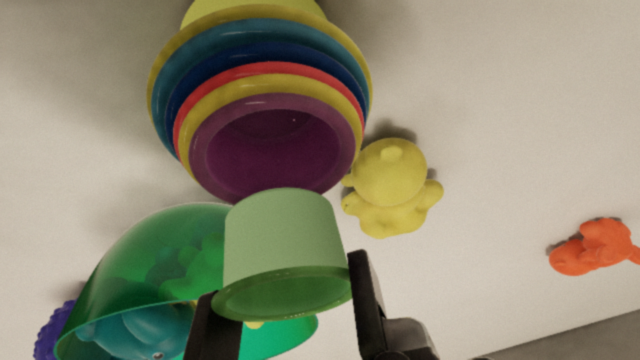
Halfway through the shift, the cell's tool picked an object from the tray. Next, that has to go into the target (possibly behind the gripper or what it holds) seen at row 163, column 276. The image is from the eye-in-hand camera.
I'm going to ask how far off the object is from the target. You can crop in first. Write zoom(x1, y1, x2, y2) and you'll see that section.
zoom(160, 40, 480, 360)
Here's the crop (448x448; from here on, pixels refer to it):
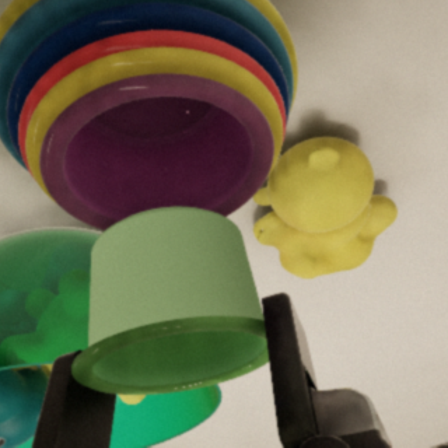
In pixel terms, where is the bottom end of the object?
[167, 243]
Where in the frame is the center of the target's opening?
[162, 173]
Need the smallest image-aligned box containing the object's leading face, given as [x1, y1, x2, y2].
[94, 202, 237, 276]
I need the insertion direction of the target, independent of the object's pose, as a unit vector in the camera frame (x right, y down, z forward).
[-0.17, -0.77, 0.61]
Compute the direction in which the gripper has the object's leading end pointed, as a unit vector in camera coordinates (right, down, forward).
[-0.16, -0.81, 0.56]
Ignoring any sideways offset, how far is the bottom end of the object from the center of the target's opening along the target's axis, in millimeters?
1.6 mm
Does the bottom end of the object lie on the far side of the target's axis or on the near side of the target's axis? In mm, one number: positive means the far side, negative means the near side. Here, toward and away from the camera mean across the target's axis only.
30.1
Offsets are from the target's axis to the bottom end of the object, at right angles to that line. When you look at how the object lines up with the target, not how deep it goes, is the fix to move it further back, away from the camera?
No
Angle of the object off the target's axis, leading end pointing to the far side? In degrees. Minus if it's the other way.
-3.7
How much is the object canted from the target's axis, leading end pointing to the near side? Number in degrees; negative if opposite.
3.7
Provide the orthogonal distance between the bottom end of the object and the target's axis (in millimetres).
30.1 mm
